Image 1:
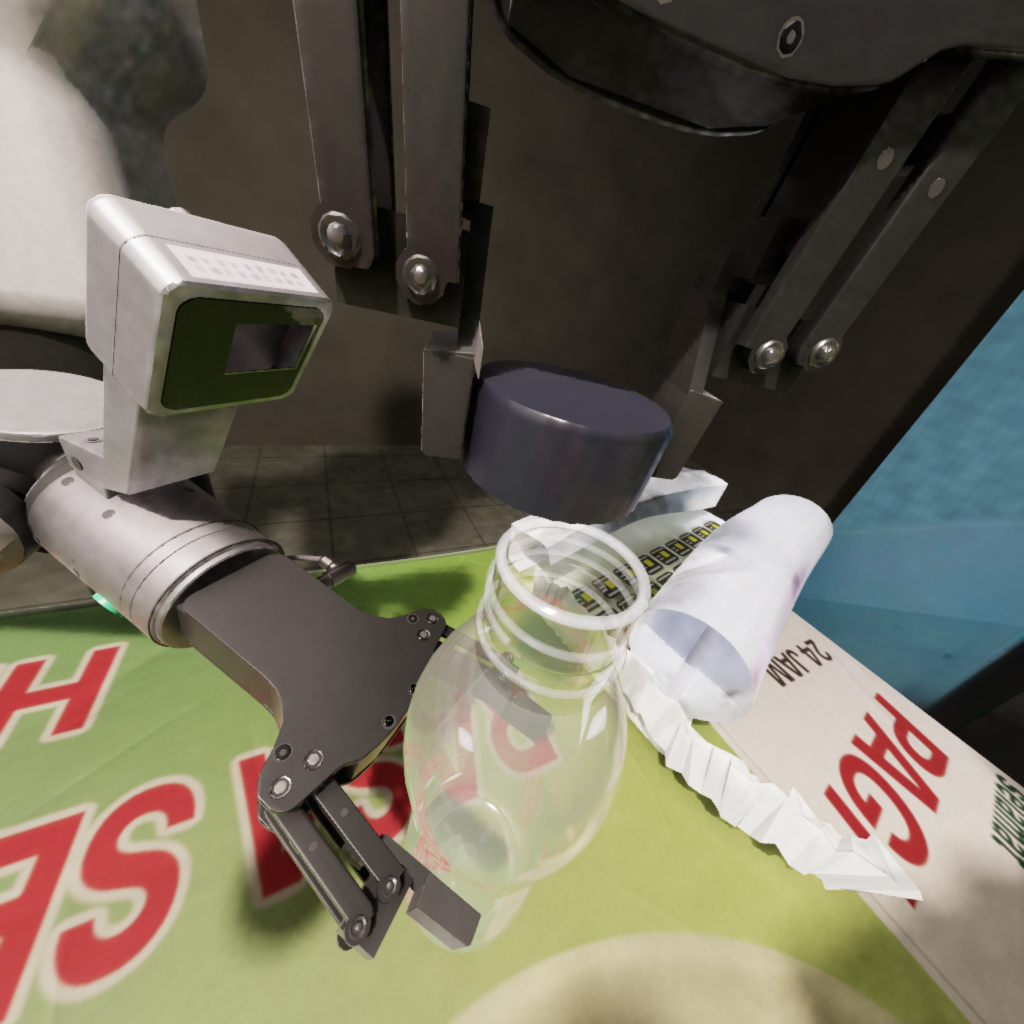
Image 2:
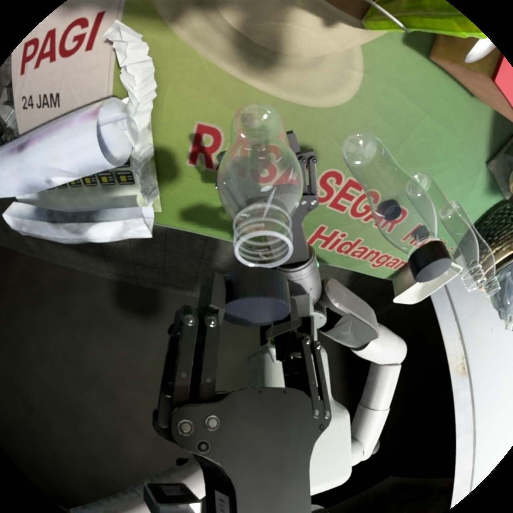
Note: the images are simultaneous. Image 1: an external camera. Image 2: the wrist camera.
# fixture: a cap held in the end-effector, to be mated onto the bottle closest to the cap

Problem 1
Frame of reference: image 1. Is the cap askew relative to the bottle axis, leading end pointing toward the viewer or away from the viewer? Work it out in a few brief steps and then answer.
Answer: If it were straight, the cap would be seen about 66° from end-on
It's seen about 64° from end-on
Its tail end leans 66 - 64 = 2° toward the viewer, so its leading end points away from the viewer
Answer: away

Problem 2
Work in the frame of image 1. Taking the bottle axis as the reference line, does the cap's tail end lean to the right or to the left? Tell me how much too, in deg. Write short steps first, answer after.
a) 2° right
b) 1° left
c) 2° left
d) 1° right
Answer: Leading end at (550,468)
10 mm back along its center line: (563,427)
If it were straight, that would be at (562,426)
The difference has a component of 1.5 px to the right
At about 4.75 px/mm, that's 1.5 / 4.75 = 0.3 mm
Its tail end leans asin(0.3 / 10) = 2° that way, so its leading end points to the left
Answer: a

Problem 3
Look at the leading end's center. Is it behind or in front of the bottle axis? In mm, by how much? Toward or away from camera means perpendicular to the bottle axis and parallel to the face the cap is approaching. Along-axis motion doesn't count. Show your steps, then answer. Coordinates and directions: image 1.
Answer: Image 1: leading end at (550,468), bottle at (574,559)
Image 2: leading end at (253,286), bottle at (263,252)
Let g be the gap along the axis, d the offset away from image 1's camera, and s the offset to the right in image 1
s ≈ -10.9 mm
In image 1 it looks 17.2 mm out along the axis: 0.81 g + 0.59 d + 0.05 s = 17.2
In image 2 it looks -6.5 mm across the axis (right is positive): -0.9 d - 0.43 s = -6.5
Solving: g = 12.9 mm, d = 12.4 mm
Answer: 12.4 mm behind

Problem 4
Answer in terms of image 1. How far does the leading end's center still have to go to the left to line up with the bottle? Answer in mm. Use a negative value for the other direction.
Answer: -10.9
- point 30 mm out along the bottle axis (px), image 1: (625,424)
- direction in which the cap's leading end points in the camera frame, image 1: [-0.21, 0.80, 0.57]
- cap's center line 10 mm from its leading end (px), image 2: (254,301)
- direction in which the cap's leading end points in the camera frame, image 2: [-0.03, -0.78, 0.63]
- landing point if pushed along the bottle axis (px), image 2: (253,268)
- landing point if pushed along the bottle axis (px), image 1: (537,516)
